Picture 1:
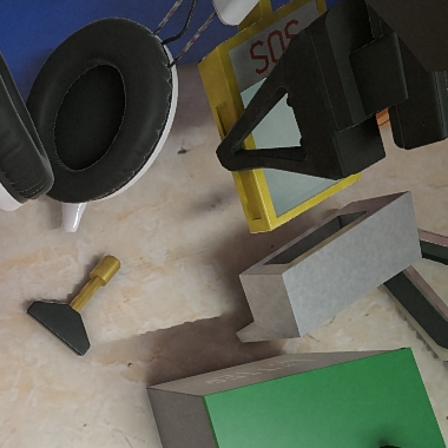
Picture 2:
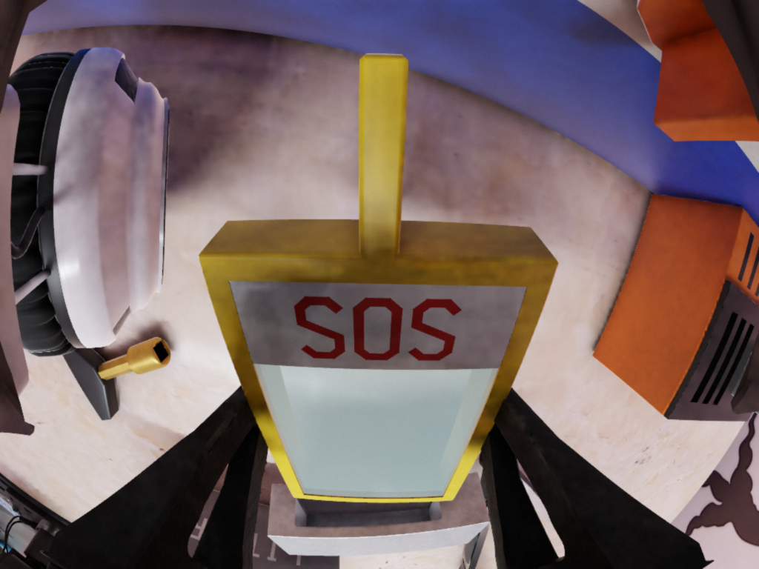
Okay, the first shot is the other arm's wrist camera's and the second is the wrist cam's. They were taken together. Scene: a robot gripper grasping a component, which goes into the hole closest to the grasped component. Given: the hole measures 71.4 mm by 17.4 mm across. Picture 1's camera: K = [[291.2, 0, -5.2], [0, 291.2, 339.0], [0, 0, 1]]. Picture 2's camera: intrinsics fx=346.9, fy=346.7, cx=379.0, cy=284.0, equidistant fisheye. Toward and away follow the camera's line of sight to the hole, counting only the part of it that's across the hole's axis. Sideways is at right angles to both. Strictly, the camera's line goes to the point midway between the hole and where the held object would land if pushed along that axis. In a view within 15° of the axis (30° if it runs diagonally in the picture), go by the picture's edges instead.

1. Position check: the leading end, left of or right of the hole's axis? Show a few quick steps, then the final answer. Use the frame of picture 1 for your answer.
Leading end at [303, 207], hole at [314, 238]
Gap along the axis ≈ 23.3 mm
Pushed straight in, it lands at [311, 236]
Its miss has a component of 2.2 px left
Scale that way ≈ 2.09 px/mm
Offset = 2.2 / 2.09 = 1.1 mm
Answer: left

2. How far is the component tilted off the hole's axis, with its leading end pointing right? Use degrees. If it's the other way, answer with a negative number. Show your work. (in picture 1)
Leading end at [303, 207]
50 mm back along its center line: [285, 137]
If it were straight, that would be at [285, 137]
The difference has a component of 0.1 px left
At about 2.31 px/mm, that's 0.1 / 2.31 = 0.0 mm
Its back end leans asin(0.0 / 50) = 0° that way
Answer: 0

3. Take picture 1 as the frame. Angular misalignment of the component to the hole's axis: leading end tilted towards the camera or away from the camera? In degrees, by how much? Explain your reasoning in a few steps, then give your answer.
If it were straight, the component would be seen about 74° from end-on
It's seen about 75° from end-on
Its back end leans 75 - 74 = 1° away from the camera, so its leading end points towards the camera
Answer: towards, 1 degree

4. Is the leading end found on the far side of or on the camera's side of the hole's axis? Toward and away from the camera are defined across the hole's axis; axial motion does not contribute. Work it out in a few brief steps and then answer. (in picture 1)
Picture 1: leading end at [303, 207], hole at [314, 238]
Picture 2: leading end at [373, 486], hole at [367, 510]
Let g be the gap along the axis, d the offset away from picture 1's camera, and s the offset to the right in picture 1
s ≈ -1.1 mm
In picture 1 it looks 23.5 mm out along the axis: 0.94 g + 0.34 d = 23.5
In picture 2 it looks 3.2 mm across the axis (right is positive): 0.8 d + 0.6 s = 3.2
Solving: g = 23.3 mm, d = 4.8 mm
Answer: far side

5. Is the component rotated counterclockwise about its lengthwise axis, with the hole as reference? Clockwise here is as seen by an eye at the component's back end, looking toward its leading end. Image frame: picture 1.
no
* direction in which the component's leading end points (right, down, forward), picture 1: [0.50, 0.83, 0.24]
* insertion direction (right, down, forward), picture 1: [0.51, 0.82, 0.25]
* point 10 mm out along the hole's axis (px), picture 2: [367, 504]
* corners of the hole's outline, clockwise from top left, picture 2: [295, 495], [436, 488], [442, 519], [294, 526]
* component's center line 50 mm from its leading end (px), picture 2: [374, 430]
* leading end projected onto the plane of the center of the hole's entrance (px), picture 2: [373, 502]

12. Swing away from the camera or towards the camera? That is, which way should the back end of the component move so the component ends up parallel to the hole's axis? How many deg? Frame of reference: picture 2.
towards, 1 degree

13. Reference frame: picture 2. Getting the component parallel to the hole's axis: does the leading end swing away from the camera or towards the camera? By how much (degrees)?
away, 1 degree
